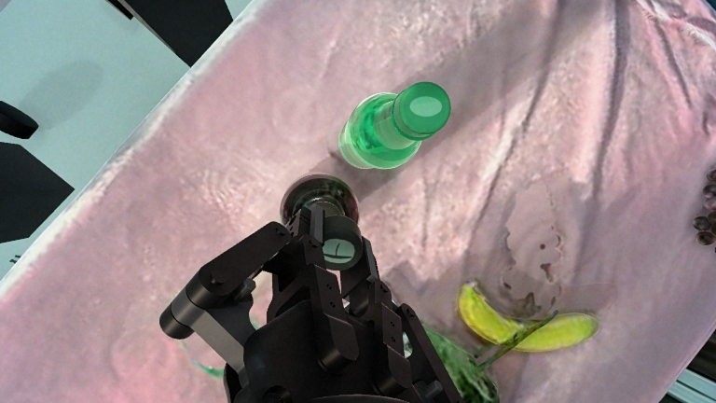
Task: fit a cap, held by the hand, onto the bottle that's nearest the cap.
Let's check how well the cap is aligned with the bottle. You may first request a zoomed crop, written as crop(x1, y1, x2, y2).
crop(280, 180, 380, 280)
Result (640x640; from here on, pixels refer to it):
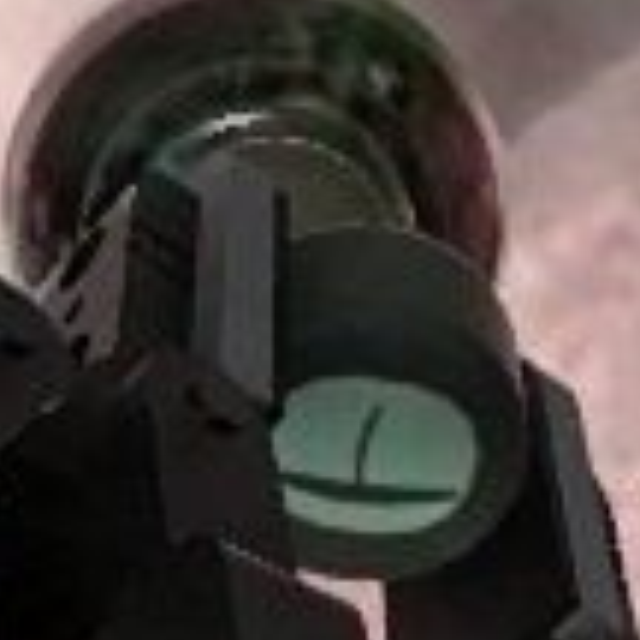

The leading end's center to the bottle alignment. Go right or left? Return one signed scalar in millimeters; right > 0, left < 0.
-6

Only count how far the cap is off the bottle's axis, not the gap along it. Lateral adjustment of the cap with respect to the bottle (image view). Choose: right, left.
Left

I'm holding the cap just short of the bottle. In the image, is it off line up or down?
down

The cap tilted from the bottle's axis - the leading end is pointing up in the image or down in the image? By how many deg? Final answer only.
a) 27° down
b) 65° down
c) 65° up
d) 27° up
d

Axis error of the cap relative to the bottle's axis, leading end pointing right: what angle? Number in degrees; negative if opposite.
3

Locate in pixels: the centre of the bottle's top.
[279, 269]

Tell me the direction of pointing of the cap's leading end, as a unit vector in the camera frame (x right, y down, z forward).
[-0.08, -0.50, 0.86]

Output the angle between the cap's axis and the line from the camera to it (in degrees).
35

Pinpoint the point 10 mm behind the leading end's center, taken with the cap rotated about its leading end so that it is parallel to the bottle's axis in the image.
[370, 370]

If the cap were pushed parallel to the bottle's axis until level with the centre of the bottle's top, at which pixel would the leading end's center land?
[333, 311]
